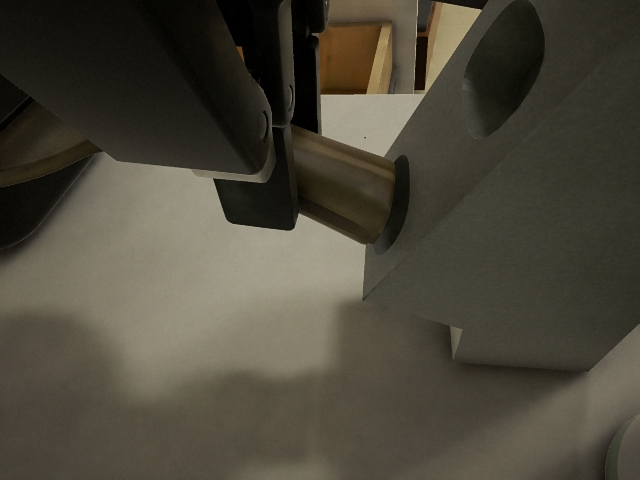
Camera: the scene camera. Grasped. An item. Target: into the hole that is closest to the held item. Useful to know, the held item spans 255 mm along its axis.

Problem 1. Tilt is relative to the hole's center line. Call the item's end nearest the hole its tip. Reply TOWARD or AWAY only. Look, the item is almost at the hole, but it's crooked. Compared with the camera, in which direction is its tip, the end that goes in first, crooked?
TOWARD
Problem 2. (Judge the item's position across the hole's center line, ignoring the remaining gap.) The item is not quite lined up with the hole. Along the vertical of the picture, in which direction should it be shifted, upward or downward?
Upward
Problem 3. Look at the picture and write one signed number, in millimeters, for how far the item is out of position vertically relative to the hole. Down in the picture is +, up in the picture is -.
+0.8 mm
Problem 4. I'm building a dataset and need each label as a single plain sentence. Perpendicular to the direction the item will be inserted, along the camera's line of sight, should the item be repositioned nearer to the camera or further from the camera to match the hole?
It should be repositioned further from the camera.
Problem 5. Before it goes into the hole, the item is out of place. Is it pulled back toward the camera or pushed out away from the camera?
Pulled back
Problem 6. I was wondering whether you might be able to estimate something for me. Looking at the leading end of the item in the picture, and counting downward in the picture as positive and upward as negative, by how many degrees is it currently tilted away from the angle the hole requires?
+4°
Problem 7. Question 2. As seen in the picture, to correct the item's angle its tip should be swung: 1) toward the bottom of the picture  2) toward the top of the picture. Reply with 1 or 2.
2
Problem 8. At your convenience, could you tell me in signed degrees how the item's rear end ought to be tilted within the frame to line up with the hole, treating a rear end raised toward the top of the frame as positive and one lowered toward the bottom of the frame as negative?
-4°
